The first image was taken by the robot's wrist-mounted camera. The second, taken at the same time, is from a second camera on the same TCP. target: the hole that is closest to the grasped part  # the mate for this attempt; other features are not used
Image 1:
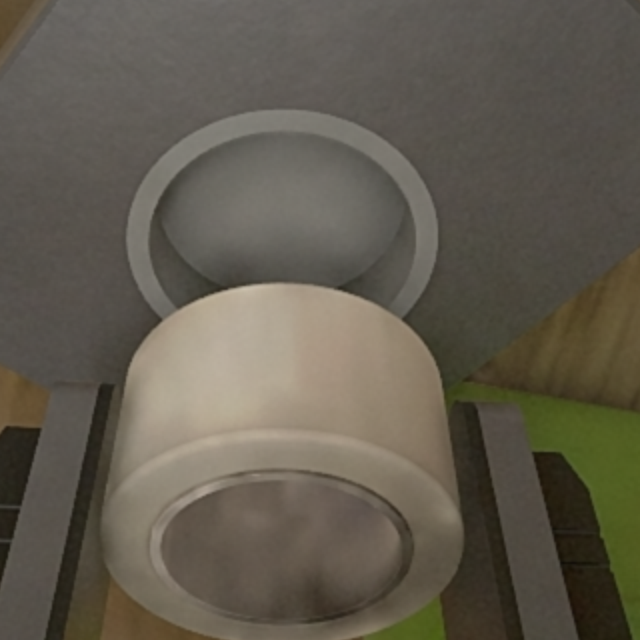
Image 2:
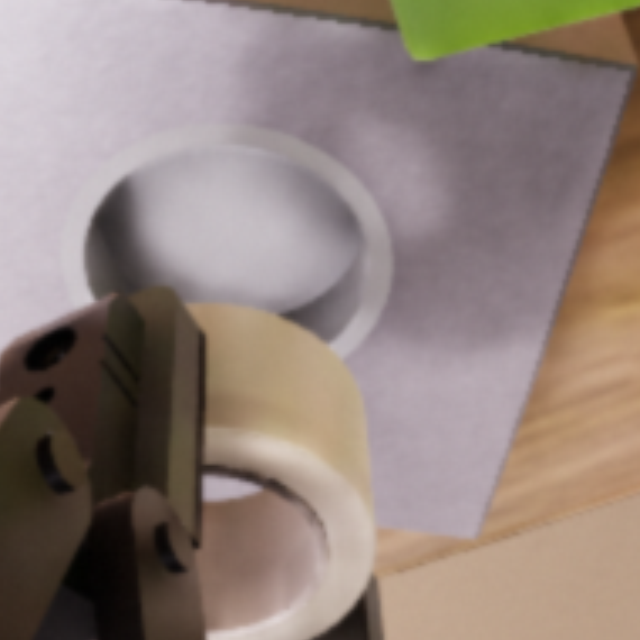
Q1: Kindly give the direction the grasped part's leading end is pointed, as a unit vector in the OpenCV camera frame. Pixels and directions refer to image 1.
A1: [0.01, -0.67, 0.74]
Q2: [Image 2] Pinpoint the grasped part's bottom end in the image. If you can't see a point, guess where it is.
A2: (208, 425)
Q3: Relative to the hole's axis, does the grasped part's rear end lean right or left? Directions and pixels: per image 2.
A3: Right
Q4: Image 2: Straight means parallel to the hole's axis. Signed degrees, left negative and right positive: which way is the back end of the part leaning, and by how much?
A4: +3°
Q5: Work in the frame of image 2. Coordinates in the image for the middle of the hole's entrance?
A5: (226, 266)
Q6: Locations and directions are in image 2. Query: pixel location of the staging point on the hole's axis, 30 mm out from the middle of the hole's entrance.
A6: (213, 405)
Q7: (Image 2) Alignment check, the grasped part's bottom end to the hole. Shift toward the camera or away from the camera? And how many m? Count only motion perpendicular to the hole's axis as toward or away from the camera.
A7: Toward, 0.001 m
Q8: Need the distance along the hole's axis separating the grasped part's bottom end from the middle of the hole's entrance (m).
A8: 0.033 m
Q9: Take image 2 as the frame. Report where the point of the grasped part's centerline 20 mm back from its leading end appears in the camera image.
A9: (205, 539)
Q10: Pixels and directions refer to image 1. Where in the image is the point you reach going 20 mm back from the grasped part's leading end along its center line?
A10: (281, 532)
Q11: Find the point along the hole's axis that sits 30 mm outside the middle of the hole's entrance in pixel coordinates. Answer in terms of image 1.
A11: (284, 385)
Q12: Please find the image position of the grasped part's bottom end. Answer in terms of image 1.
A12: (283, 400)
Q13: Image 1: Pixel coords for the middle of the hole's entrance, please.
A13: (282, 250)
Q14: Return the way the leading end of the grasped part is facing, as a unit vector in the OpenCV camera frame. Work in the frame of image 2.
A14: [0.05, -0.61, 0.79]
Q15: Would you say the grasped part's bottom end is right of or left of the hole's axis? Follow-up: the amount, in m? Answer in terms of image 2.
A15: 0.000 m
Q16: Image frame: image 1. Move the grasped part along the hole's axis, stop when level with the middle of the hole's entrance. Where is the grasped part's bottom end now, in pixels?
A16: (281, 247)
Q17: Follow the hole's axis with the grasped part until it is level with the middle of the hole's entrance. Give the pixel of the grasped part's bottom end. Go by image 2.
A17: (223, 269)
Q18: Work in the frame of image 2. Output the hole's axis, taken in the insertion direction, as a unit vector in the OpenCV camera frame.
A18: [0.10, -0.61, 0.79]
